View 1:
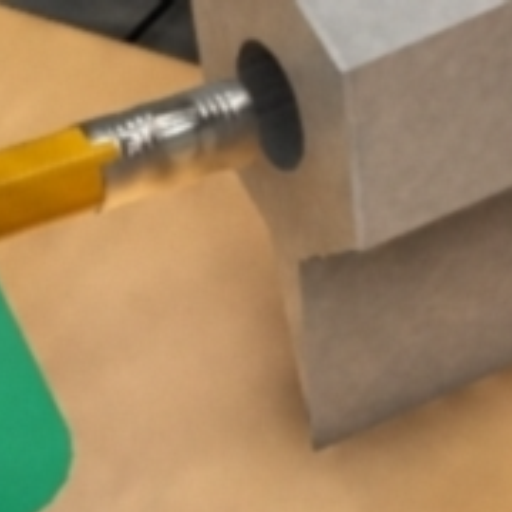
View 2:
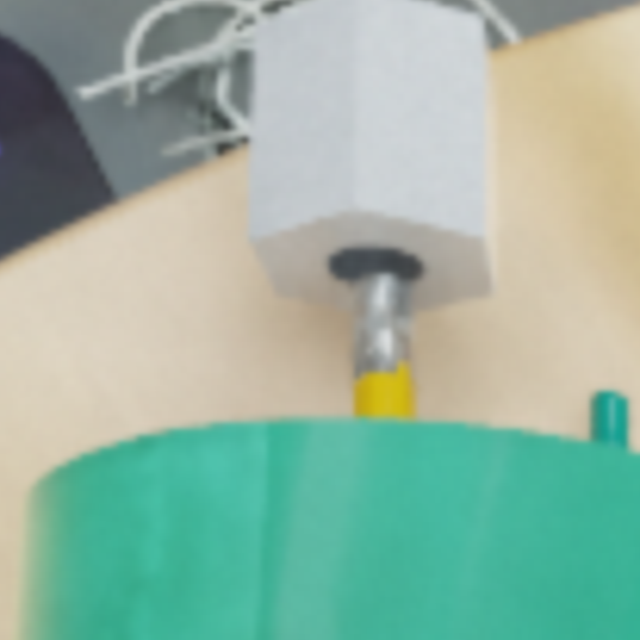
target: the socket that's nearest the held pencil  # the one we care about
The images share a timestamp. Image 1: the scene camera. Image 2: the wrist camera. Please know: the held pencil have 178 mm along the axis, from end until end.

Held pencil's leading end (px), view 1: (236, 122)
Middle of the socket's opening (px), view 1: (268, 106)
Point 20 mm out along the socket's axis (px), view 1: (66, 192)
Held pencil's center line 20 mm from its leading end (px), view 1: (33, 187)
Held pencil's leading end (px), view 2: (380, 290)
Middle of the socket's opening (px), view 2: (375, 267)
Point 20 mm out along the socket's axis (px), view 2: (372, 404)
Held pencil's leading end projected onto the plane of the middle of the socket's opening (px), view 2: (381, 266)
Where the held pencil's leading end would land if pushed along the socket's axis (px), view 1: (272, 106)
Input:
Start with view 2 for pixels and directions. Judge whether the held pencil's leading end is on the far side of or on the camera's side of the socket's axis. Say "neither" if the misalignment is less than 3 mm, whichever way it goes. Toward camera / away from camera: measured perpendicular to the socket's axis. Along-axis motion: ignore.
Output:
neither
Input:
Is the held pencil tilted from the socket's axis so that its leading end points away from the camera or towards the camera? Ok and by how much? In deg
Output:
Away, 8°
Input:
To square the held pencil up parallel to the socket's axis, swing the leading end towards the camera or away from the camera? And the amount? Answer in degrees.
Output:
Towards, 8°
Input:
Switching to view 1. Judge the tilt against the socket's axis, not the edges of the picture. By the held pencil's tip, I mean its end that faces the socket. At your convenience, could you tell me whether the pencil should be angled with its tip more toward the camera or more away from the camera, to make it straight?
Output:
Toward
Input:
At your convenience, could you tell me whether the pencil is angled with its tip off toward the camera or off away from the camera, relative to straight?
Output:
Away
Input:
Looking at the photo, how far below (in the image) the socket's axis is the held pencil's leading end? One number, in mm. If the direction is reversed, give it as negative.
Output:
0.2
